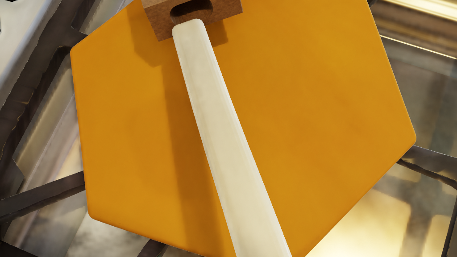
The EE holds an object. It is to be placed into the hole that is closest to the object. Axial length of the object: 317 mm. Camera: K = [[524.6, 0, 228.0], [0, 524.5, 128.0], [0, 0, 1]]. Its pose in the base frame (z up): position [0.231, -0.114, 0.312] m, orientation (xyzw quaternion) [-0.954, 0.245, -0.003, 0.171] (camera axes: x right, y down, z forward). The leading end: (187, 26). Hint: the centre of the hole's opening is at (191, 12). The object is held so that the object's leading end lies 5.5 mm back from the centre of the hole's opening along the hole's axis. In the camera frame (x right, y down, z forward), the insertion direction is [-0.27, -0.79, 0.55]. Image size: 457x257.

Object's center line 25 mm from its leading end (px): (197, 58)
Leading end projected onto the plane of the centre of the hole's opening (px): (184, 18)
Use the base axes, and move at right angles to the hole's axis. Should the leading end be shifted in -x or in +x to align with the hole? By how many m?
0.004 m +x
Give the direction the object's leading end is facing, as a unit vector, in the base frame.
[0.18, 0.90, -0.41]
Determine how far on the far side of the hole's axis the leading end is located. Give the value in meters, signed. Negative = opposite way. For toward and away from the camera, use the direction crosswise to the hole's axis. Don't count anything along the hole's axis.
0.002
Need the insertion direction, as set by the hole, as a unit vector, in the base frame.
[0.18, 0.95, -0.24]
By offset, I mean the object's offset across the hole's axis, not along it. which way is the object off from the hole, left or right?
left
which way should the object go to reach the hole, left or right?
right
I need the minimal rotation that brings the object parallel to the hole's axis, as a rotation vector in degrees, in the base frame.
[10, -2, 0]
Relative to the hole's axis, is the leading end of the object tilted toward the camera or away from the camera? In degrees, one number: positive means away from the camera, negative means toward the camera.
10.1
